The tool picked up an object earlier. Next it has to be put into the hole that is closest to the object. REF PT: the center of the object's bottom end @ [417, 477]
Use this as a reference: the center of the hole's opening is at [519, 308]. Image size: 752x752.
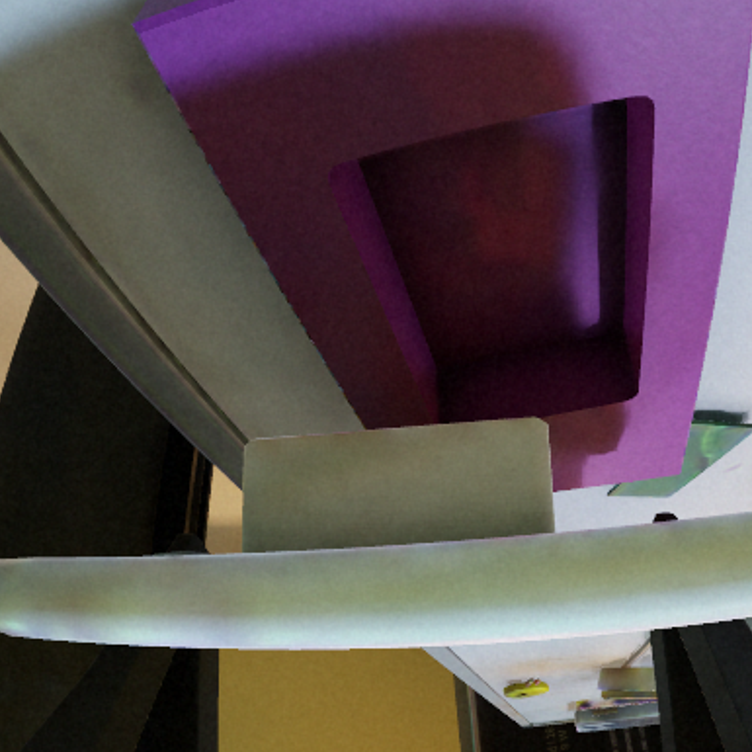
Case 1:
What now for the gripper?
Swing the object's back end 12.4° toward the viewer, pivoting on its leading end. Roll it 6.8° anticlockwise, as seen from its back end. Move the object 15.9 mm to the right and 18.3 mm toward the viewer. Then guide it straight in.
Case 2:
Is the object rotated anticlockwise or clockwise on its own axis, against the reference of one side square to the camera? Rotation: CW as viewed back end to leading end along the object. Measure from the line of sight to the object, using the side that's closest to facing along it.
Anticlockwise
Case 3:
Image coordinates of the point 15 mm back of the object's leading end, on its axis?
[421, 580]
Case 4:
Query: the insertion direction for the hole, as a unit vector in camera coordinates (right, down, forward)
[-0.07, -0.86, 0.51]
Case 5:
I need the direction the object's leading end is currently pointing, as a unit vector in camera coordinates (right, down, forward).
[-0.06, -0.95, 0.31]
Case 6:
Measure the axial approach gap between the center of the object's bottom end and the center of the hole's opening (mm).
15.6
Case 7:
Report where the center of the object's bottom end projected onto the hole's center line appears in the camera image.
[531, 406]
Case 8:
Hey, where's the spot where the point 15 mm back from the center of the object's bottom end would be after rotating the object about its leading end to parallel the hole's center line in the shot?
[420, 575]
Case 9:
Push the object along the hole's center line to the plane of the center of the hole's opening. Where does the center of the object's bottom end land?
[415, 388]
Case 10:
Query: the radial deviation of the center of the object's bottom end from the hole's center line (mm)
24.3
